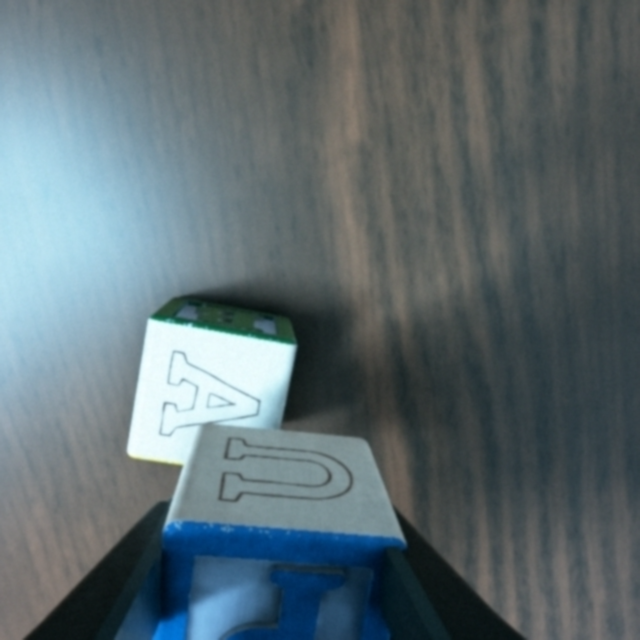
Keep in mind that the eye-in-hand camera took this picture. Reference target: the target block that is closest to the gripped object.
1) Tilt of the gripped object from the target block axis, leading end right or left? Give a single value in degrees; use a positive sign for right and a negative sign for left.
1
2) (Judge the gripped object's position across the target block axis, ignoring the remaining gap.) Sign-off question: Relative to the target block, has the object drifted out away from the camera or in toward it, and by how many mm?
Out away from the camera, 13 mm
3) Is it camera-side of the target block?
No.
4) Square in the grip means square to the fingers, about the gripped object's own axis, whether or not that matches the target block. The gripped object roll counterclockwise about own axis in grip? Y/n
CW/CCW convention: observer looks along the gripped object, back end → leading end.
no
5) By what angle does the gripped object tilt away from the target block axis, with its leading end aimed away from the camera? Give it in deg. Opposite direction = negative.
-3
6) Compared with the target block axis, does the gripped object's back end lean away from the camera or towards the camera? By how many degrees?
away, 3 deg
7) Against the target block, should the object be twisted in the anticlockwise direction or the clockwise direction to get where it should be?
clockwise
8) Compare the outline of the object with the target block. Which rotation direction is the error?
Counterclockwise
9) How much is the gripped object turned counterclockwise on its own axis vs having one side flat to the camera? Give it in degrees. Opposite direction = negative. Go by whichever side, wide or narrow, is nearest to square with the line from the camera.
-8
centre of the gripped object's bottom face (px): (273, 506)
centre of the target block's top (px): (211, 400)
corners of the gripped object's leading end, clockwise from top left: (196, 419), (369, 436), (343, 584), (180, 573)
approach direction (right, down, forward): [-0.10, -0.17, 0.98]
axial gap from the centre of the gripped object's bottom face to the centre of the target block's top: 18 mm
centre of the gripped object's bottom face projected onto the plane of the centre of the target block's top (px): (272, 463)
